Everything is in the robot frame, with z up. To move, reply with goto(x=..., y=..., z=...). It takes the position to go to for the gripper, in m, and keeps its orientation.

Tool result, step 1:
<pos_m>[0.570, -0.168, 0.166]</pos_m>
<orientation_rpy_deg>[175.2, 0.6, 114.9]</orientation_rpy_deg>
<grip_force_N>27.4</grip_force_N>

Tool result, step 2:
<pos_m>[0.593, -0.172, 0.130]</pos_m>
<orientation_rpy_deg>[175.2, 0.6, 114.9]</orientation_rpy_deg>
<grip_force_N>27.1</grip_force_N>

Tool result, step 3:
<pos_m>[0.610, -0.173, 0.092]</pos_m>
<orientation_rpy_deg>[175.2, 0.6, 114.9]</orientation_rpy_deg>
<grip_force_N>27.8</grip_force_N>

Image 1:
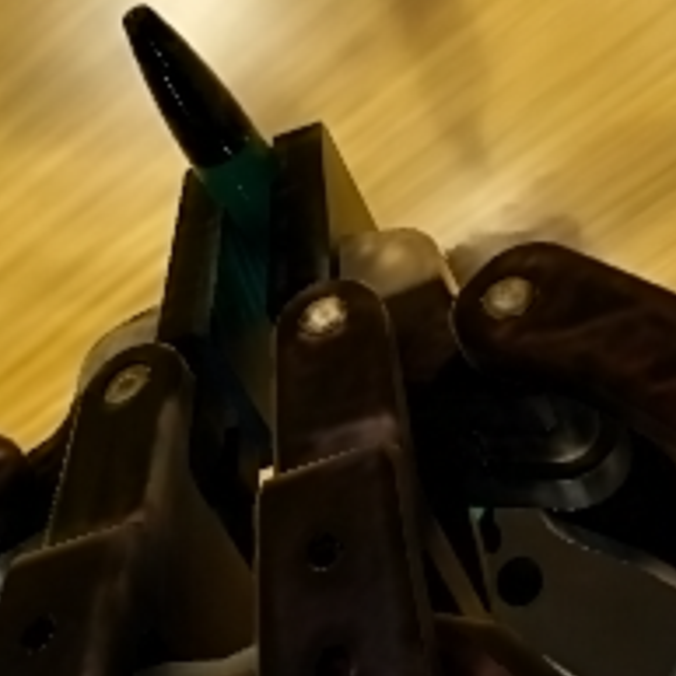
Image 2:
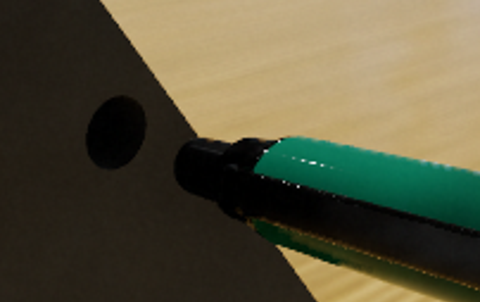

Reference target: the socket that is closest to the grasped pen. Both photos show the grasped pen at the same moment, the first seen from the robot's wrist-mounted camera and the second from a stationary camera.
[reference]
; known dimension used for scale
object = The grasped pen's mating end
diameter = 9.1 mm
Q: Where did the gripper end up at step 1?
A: [0.570, -0.168, 0.166]
